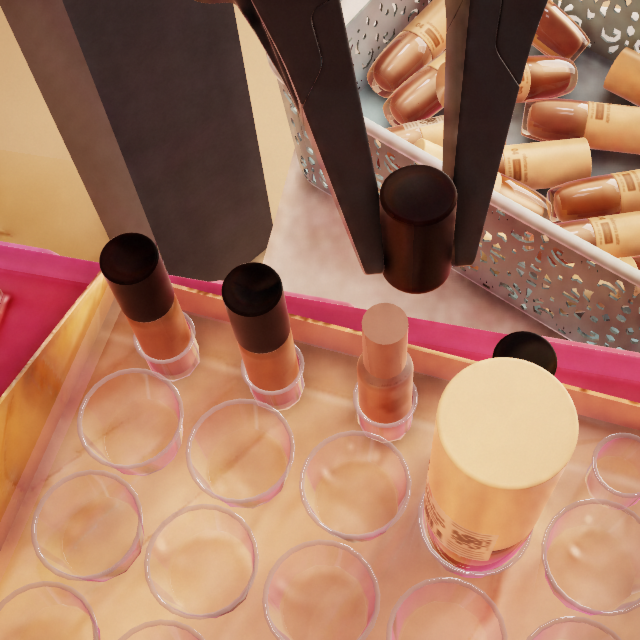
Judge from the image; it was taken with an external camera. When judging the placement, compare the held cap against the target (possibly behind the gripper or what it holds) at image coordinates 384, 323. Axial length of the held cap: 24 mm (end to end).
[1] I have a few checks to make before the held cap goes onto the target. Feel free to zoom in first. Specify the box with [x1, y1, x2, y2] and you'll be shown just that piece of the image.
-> [290, 130, 560, 400]
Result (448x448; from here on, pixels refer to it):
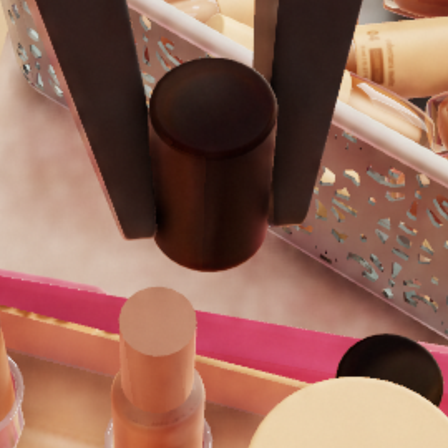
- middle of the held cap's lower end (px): [208, 225]
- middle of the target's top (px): [157, 321]
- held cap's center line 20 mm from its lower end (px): [213, 127]
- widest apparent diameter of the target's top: 78 px
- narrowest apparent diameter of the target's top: 69 px
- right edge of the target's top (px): [196, 322]
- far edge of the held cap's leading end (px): [210, 178]
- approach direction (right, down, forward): [0.05, 0.44, 0.90]
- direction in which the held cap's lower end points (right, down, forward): [0.05, 0.52, 0.85]
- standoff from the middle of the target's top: 28.8 mm
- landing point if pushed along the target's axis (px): [202, 325]
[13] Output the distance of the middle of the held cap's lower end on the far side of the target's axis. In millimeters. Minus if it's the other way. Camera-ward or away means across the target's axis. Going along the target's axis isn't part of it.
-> -0.4
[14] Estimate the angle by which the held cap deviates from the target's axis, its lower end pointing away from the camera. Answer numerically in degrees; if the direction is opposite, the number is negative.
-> -5
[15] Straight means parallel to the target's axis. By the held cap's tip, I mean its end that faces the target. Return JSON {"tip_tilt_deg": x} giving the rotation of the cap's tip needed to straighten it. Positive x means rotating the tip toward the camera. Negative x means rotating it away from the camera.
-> {"tip_tilt_deg": -5}
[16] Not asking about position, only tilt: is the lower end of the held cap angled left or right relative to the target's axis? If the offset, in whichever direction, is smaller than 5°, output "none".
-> none
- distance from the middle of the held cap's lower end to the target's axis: 6.3 mm
